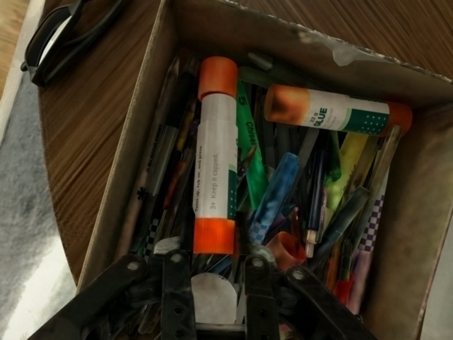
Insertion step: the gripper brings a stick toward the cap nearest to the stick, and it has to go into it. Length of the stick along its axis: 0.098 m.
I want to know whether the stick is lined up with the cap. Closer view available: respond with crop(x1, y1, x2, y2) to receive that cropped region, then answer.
crop(150, 30, 330, 210)
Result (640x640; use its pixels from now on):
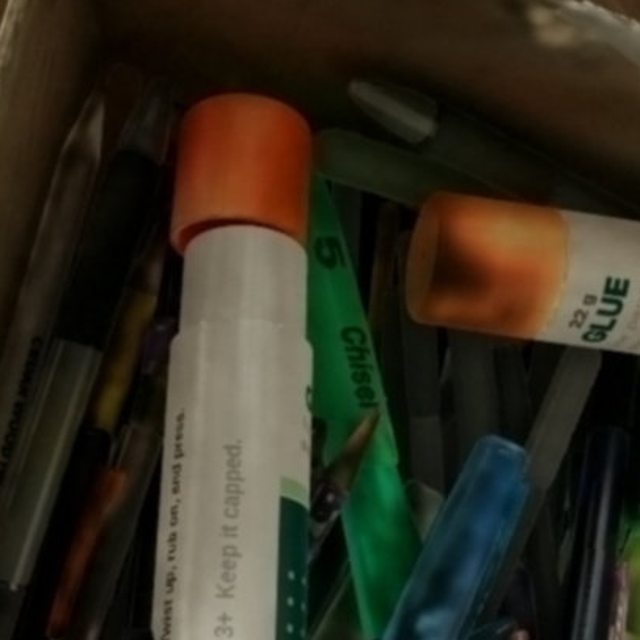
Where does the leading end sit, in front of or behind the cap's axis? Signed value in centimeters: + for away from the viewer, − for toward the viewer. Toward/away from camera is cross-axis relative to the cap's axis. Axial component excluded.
-0.26
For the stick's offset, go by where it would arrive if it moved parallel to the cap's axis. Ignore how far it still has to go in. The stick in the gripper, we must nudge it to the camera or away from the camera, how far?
Away from the camera, 2.6 mm.
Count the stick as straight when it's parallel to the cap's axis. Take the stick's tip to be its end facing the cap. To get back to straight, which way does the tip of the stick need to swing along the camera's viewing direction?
Toward the camera
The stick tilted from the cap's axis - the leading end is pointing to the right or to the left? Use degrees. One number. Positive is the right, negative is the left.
-1
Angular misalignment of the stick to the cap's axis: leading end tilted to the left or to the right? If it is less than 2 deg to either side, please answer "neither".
neither
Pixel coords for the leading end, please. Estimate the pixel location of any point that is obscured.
[245, 259]
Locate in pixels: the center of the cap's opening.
[237, 246]
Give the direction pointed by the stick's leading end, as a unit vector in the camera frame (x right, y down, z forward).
[0.03, -0.95, 0.30]
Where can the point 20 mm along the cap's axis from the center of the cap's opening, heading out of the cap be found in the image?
[230, 345]
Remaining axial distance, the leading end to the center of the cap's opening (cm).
0.36 cm
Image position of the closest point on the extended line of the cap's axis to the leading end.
[236, 263]
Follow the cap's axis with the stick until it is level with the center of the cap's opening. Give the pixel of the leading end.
[247, 241]
